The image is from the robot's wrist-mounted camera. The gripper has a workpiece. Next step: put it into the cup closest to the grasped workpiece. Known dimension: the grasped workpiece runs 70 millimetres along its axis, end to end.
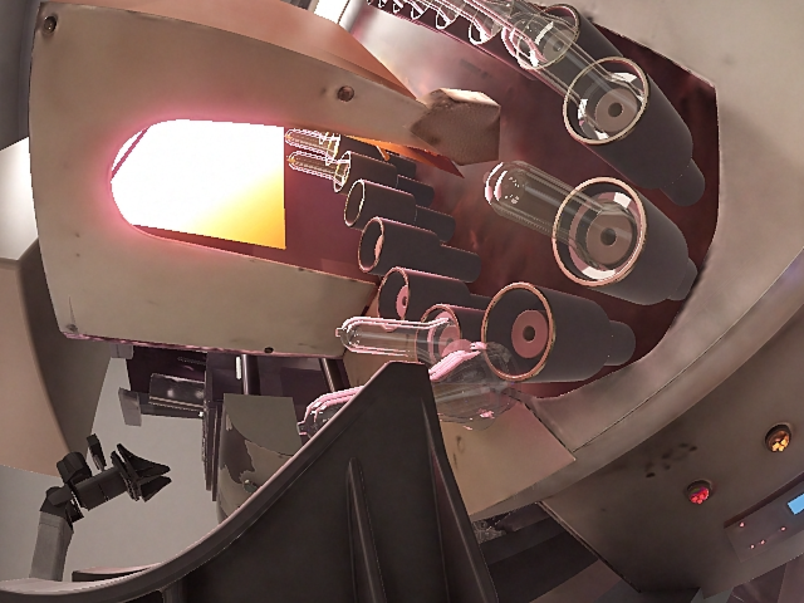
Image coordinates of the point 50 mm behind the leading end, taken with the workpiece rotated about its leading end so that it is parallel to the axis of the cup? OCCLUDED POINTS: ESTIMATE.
[366, 373]

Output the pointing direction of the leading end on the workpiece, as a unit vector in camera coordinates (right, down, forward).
[0.87, -0.11, 0.49]

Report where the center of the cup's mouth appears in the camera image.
[514, 332]

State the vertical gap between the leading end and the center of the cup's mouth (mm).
13 mm

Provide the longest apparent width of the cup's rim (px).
87 px

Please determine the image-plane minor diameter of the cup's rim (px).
63 px

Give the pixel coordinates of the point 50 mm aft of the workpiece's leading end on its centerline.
[365, 413]

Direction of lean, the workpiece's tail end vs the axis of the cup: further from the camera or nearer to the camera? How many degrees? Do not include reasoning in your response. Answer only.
Further, 1°

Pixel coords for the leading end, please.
[495, 376]

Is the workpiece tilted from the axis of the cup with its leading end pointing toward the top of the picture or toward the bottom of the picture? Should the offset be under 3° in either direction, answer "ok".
Up

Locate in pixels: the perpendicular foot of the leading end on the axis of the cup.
[490, 329]

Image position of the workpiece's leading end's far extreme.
[473, 373]

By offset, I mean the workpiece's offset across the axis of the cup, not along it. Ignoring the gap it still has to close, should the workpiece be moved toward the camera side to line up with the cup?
No

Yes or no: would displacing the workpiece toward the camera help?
No

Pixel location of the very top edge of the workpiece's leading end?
[492, 341]

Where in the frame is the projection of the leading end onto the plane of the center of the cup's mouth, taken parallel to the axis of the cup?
[519, 376]

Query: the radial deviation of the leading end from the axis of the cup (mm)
17 mm
